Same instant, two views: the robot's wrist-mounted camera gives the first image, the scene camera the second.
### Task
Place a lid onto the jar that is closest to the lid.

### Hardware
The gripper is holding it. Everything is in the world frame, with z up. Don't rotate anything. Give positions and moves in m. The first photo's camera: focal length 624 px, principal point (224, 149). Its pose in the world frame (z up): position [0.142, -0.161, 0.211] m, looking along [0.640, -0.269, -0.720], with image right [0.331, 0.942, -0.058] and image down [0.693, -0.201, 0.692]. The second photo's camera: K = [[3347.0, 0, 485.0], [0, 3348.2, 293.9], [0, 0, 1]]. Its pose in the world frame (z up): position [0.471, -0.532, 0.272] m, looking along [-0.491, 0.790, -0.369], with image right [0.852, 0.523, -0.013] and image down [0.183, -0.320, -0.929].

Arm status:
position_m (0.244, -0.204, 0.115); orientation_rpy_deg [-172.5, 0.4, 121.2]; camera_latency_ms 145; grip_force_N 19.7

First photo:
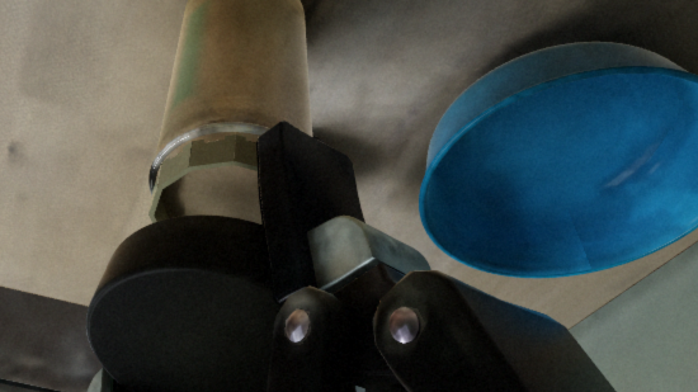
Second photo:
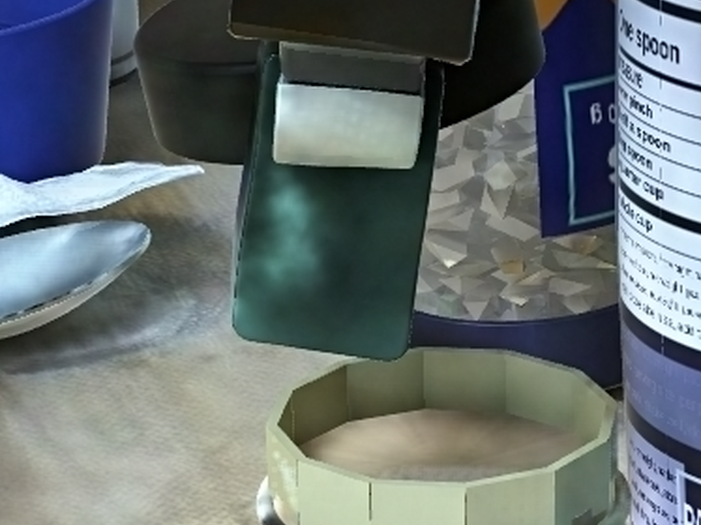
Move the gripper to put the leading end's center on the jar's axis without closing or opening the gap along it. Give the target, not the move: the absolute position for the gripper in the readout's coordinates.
(0.261, -0.211, 0.115)
